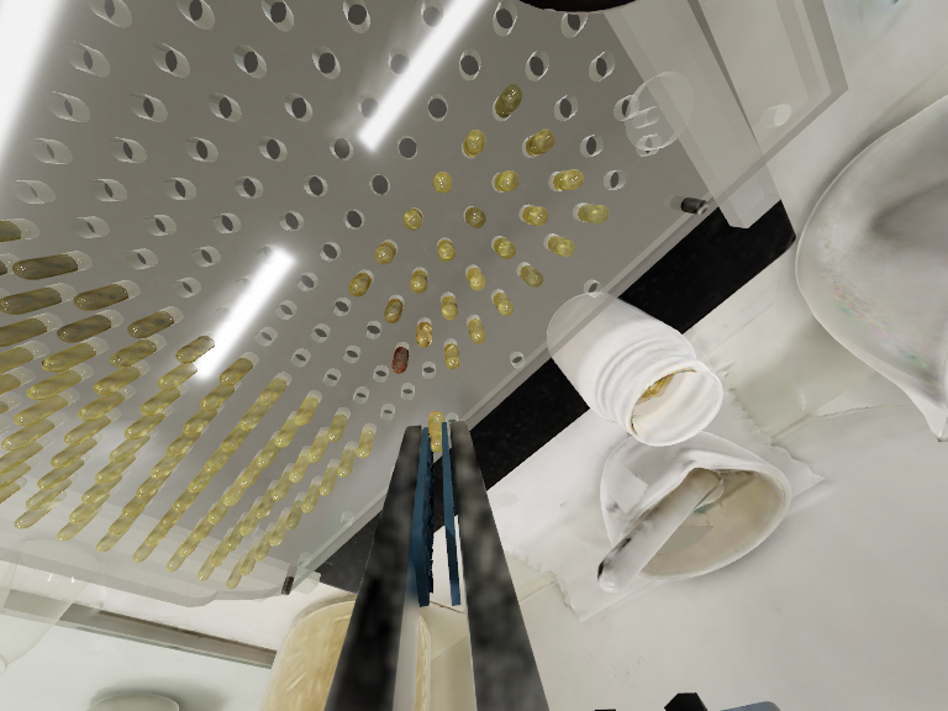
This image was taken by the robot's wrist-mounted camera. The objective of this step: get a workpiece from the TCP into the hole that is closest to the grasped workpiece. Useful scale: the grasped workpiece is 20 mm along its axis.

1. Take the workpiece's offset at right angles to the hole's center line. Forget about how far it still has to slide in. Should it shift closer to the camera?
Yes
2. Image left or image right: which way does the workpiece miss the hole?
Image right
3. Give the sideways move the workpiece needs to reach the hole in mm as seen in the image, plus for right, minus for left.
-3.2 mm
